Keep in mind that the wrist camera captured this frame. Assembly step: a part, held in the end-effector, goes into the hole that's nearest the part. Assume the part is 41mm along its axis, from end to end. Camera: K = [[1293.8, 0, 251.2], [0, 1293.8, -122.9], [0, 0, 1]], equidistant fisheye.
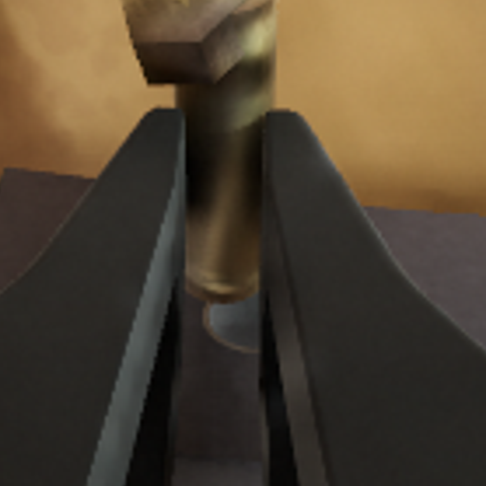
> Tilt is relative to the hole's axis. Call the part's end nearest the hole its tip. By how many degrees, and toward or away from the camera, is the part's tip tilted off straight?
4 degrees, away from the camera.

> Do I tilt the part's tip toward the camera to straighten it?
Yes.

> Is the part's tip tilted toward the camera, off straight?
No.

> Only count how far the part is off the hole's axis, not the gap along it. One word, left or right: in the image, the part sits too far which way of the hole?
left

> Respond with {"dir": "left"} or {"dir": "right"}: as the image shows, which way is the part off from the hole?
{"dir": "left"}

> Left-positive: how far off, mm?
3.4 mm

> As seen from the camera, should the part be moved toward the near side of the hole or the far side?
far
